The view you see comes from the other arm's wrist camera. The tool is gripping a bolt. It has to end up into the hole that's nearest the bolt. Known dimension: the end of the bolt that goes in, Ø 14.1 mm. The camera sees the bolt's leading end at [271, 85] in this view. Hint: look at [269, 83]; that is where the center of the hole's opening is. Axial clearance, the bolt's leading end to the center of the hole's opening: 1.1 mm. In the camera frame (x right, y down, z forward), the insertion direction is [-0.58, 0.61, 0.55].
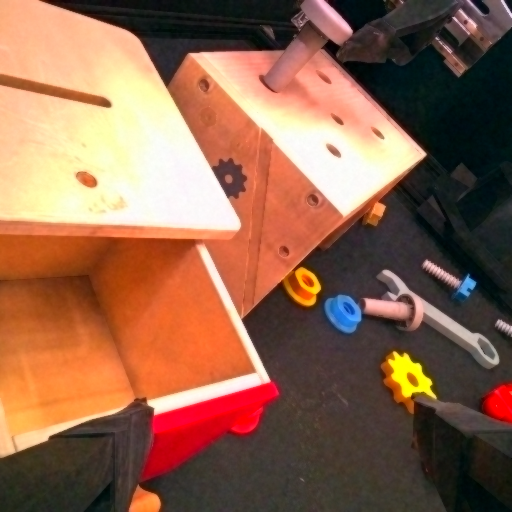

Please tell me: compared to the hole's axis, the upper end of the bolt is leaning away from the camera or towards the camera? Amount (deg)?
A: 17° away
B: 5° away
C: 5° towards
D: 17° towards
B
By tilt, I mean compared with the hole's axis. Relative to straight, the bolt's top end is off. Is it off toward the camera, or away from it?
away
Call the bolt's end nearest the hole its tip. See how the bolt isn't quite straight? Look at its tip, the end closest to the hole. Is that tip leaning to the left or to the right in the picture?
Left
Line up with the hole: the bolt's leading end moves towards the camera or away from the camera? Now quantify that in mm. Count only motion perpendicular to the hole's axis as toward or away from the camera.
2.9 mm away
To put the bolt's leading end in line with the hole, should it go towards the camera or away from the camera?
away
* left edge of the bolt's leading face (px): [263, 78]
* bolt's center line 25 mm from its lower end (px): [297, 54]
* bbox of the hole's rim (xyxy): [258, 74, 279, 92]
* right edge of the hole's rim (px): [279, 92]
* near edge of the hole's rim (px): [266, 87]
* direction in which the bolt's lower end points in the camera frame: [-0.63, 0.62, 0.47]
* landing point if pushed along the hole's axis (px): [270, 86]
